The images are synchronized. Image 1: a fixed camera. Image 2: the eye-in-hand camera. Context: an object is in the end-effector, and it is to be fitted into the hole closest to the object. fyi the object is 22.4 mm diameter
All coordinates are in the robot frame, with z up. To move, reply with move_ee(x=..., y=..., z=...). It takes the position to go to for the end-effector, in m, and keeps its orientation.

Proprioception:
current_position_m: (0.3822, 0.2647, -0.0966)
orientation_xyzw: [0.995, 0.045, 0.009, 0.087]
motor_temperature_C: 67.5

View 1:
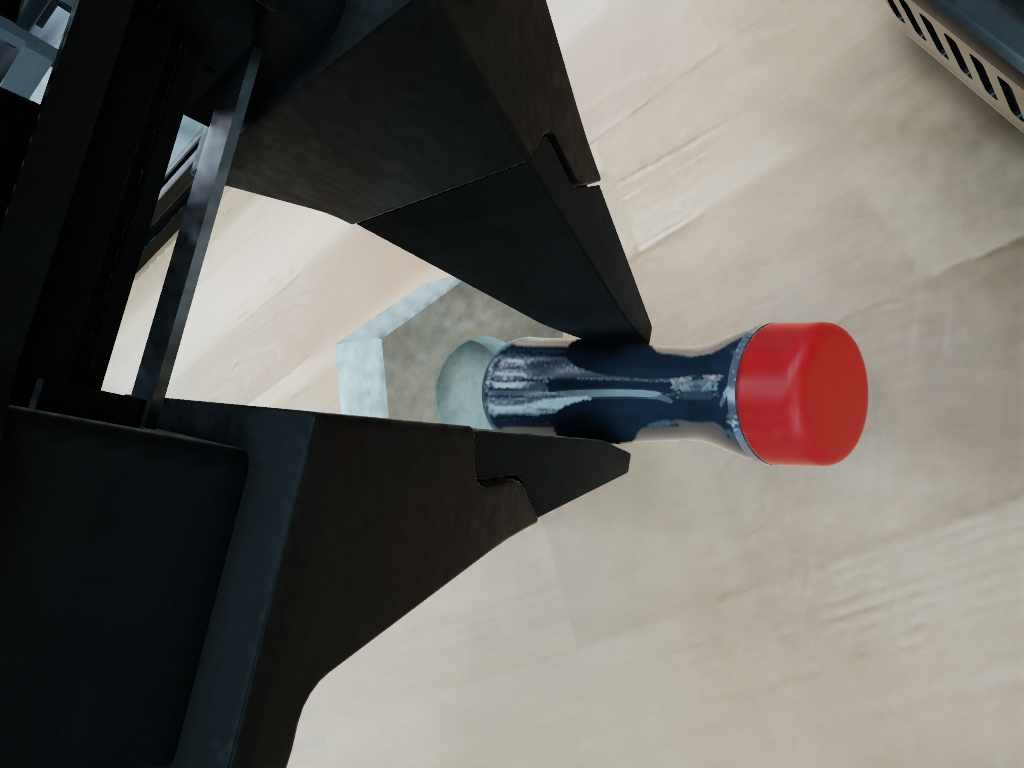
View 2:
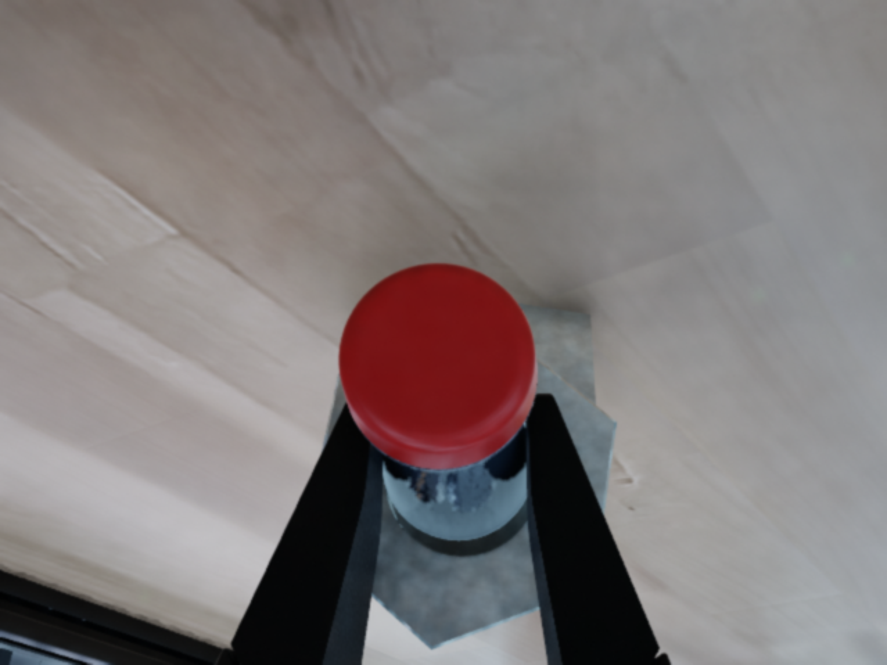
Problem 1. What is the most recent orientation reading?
[0.995, 0.045, 0.009, 0.087]
